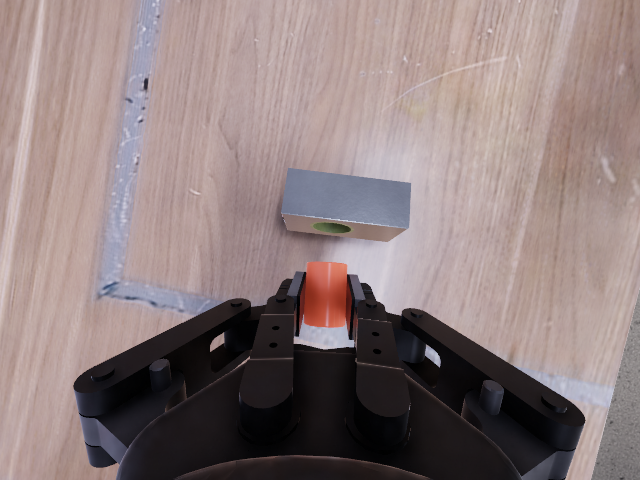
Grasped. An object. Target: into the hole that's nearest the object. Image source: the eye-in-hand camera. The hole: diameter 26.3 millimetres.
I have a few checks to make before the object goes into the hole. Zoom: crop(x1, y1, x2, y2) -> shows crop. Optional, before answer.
crop(220, 160, 420, 360)
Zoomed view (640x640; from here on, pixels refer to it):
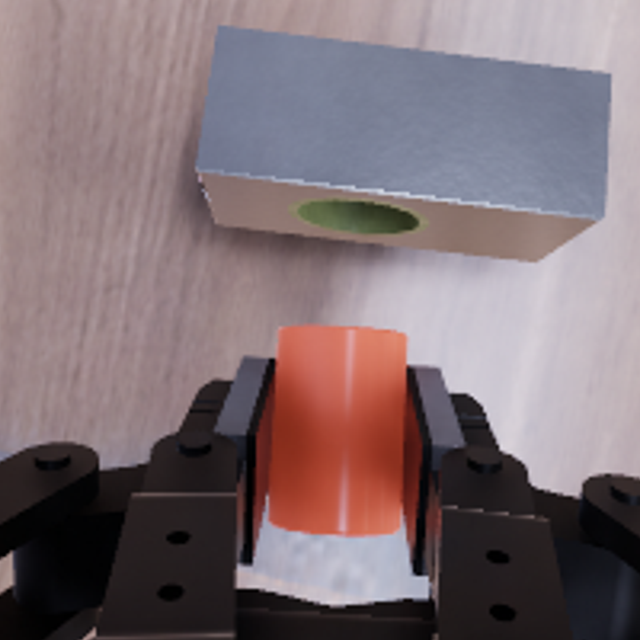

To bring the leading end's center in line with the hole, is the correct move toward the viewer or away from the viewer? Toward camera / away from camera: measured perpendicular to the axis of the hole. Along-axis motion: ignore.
Away

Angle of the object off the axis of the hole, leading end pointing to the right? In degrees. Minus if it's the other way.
-3.7

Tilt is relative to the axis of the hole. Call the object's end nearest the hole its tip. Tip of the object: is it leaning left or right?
Left.
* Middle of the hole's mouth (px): x=358, y=218
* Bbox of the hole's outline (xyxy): [297, 200, 419, 233]
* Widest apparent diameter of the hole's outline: 123 px
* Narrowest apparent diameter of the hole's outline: 32 px
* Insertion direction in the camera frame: [0.11, -0.97, 0.21]
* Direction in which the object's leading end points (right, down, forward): [0.05, -0.98, 0.18]
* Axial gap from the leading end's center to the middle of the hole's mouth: 26.5 mm
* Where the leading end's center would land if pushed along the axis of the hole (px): x=357, y=200
